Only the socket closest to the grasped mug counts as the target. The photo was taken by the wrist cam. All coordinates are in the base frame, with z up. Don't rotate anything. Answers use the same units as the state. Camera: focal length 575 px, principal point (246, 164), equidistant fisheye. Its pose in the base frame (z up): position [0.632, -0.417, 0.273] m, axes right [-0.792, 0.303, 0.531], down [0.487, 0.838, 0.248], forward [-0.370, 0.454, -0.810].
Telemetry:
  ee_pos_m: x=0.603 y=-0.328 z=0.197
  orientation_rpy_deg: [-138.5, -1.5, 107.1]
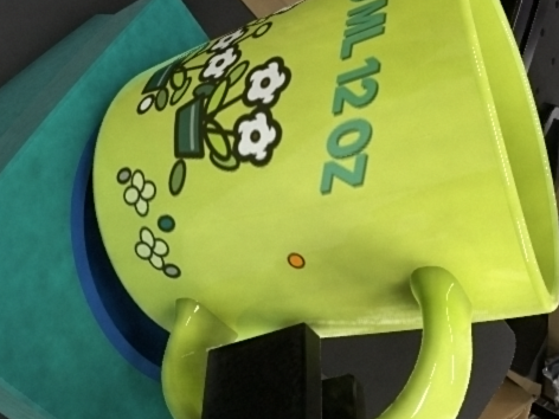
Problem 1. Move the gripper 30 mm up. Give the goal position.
x=0.603 y=-0.328 z=0.227
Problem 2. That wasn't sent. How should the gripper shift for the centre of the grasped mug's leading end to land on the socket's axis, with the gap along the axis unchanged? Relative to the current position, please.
x=0.001 y=0.010 z=0.003
